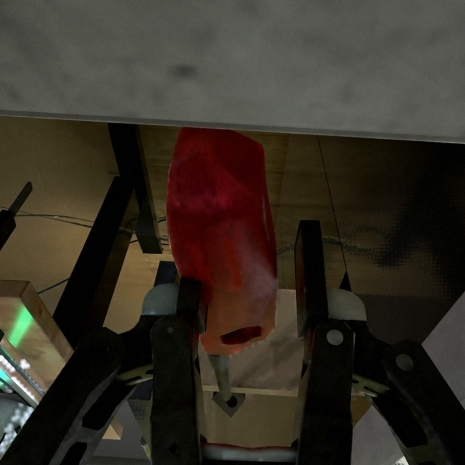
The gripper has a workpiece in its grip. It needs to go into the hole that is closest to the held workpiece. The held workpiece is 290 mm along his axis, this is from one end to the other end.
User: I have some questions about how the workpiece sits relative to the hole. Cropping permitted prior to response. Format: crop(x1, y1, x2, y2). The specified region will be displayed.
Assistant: crop(190, 340, 290, 440)
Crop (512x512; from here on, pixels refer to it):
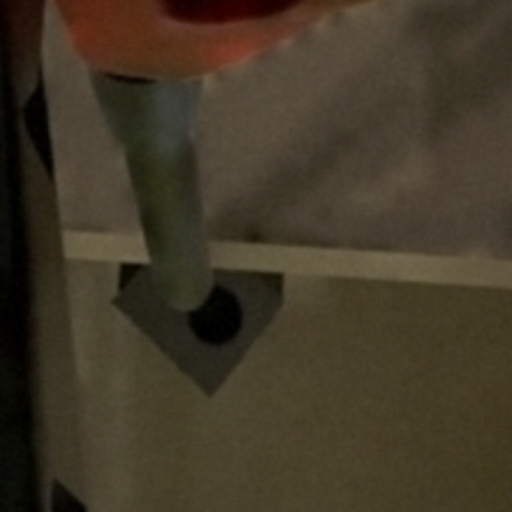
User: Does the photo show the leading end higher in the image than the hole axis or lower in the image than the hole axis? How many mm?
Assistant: 0.7 mm lower
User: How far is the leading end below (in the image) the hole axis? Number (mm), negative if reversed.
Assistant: 0.7
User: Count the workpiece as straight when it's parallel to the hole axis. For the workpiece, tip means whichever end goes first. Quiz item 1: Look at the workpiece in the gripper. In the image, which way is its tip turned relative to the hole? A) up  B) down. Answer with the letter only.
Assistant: B
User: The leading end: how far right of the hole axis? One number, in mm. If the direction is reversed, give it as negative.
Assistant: -5.1
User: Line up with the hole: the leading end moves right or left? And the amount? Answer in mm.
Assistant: 5.1 mm right
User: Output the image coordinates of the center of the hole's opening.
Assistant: (214, 313)
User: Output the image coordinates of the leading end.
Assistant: (184, 280)
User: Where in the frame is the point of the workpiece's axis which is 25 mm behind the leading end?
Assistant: (179, 246)
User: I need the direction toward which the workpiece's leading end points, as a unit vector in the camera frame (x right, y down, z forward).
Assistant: [0.02, 0.58, 0.82]
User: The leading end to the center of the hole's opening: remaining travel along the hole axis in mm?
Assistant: Unclear when looking along the axis: probably 145 to 197 mm. A look from the side would help.
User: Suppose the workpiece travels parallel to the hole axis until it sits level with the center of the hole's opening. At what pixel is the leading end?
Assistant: (193, 316)
